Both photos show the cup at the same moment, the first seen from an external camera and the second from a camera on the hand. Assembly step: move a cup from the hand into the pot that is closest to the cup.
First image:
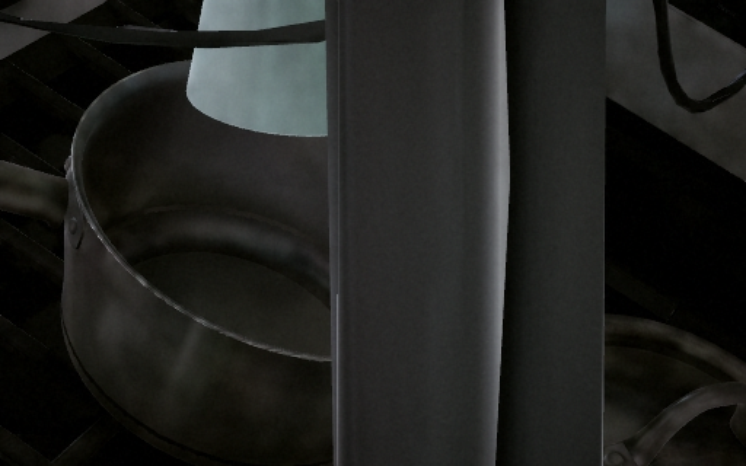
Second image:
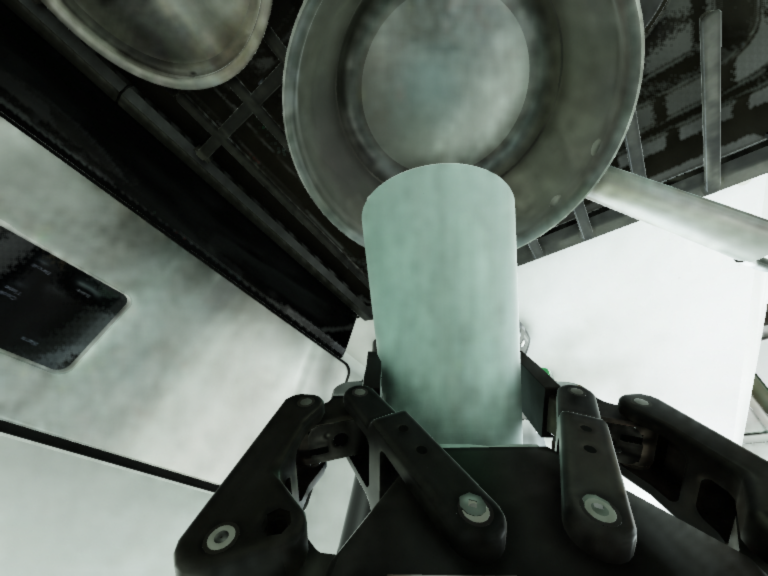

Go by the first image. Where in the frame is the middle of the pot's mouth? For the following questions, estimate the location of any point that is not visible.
(291, 197)

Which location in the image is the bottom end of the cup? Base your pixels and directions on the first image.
(289, 99)

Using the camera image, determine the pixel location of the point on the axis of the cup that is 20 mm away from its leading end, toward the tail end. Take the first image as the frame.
(292, 56)

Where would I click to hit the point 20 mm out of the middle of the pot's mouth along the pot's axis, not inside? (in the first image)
(305, 163)

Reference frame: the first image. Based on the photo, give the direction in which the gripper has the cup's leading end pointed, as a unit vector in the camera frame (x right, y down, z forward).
[-0.10, 0.90, 0.42]

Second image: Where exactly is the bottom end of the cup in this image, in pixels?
(435, 219)

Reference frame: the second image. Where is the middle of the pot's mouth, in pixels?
(444, 146)

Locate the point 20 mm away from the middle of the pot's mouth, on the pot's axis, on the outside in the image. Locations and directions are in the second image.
(446, 160)

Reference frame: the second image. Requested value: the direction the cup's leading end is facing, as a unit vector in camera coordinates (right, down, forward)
[0.00, -0.91, 0.41]

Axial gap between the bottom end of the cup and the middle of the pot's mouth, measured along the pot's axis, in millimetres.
28.7 mm

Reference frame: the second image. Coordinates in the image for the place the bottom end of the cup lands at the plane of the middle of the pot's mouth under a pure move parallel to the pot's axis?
(434, 195)

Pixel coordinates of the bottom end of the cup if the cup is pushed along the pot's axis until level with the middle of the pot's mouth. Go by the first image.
(270, 148)

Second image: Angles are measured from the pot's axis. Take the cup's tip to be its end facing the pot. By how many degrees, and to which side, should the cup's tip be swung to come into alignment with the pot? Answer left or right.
2 degrees, right

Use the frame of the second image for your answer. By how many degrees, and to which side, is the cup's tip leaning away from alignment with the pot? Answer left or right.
2 degrees, left

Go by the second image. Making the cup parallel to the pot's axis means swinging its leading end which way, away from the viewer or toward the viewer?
away

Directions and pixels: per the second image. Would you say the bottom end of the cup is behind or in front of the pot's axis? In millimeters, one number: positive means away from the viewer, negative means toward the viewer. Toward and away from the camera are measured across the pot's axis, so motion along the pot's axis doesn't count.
31.1

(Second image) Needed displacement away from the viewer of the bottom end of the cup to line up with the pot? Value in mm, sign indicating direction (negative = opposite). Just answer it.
-31.1

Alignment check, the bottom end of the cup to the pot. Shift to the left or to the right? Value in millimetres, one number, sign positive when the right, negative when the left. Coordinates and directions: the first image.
16.7
